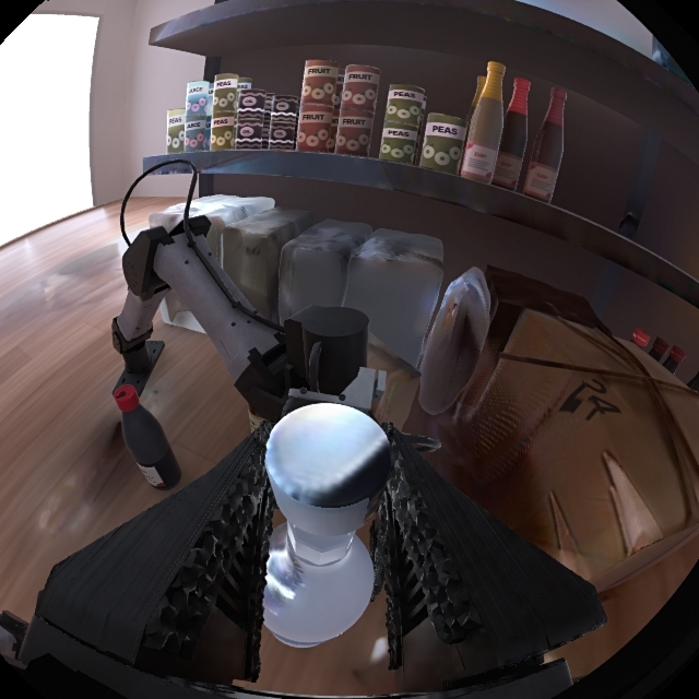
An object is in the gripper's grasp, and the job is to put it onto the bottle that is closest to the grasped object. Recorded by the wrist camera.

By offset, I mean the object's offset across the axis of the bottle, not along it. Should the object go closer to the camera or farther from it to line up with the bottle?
Farther

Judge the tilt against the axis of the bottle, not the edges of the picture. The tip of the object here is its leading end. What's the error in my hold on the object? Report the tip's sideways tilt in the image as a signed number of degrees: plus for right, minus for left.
4°

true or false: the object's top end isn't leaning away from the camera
true
